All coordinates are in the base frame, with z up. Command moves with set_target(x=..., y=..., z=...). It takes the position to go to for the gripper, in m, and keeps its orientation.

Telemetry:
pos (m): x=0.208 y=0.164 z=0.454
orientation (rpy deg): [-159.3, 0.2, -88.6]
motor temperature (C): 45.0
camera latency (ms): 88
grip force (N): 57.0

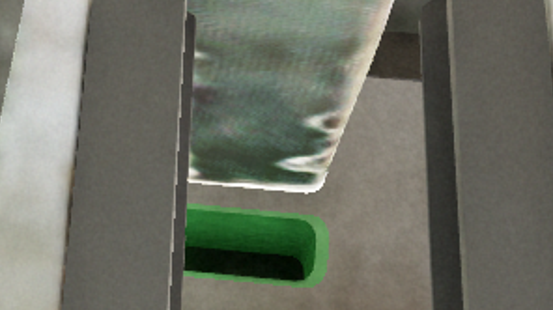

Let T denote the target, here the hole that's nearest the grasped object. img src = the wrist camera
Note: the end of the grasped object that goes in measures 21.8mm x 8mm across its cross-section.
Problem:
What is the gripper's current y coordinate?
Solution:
0.164 m
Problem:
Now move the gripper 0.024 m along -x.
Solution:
set_target(x=0.184, y=0.164, z=0.454)
